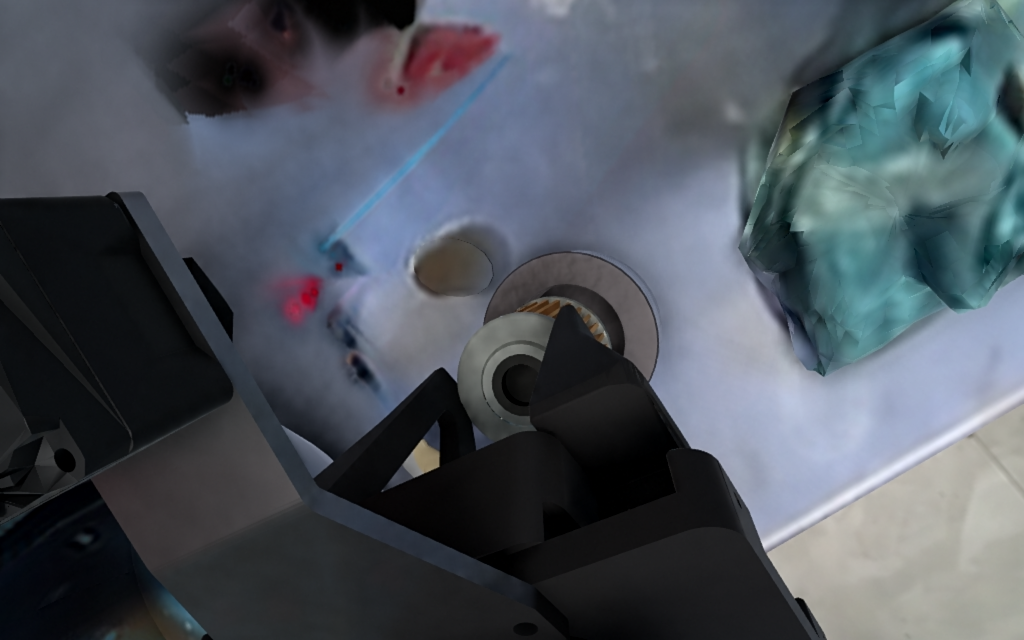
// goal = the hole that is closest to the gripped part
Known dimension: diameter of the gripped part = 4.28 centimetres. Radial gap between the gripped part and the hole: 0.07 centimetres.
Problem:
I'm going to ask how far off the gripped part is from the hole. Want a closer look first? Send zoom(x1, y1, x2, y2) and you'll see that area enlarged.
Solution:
zoom(430, 240, 650, 460)
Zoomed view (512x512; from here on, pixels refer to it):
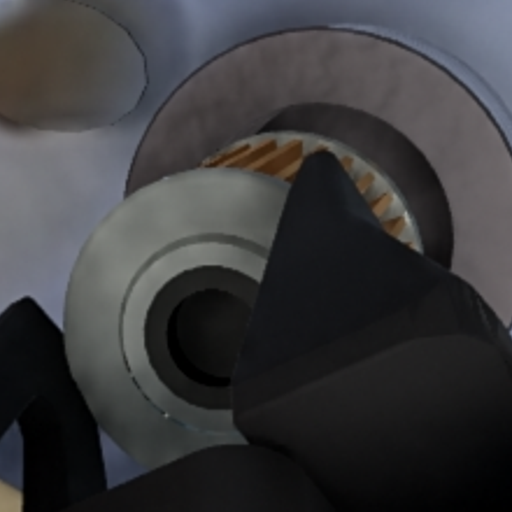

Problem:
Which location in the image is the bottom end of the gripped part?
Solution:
(290,262)

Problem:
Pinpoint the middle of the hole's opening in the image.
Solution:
(318,236)

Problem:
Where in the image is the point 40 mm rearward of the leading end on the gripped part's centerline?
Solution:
(232,321)

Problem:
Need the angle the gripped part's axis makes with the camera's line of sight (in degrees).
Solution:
16°

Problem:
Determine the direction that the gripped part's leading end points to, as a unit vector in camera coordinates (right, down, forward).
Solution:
[0.26, -0.14, 0.95]

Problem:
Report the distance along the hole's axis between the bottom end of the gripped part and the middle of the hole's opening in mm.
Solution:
Hard to tell from nearly end-on: roughly 0 to 23 mm. A side view would settle it.

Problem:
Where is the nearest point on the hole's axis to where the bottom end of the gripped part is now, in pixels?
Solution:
(311,242)

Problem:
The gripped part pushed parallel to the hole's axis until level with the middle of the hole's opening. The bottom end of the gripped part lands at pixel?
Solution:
(297,256)

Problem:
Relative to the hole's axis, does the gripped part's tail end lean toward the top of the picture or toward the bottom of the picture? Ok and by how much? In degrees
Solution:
down, 1°

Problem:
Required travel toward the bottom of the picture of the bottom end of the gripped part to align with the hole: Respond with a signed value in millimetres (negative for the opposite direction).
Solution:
-3.5

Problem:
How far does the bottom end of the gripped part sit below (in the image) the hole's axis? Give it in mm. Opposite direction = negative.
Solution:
3.5

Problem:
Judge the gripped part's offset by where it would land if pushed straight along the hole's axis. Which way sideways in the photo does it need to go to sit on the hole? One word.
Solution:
right

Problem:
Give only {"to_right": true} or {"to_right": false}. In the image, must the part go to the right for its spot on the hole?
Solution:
{"to_right": true}
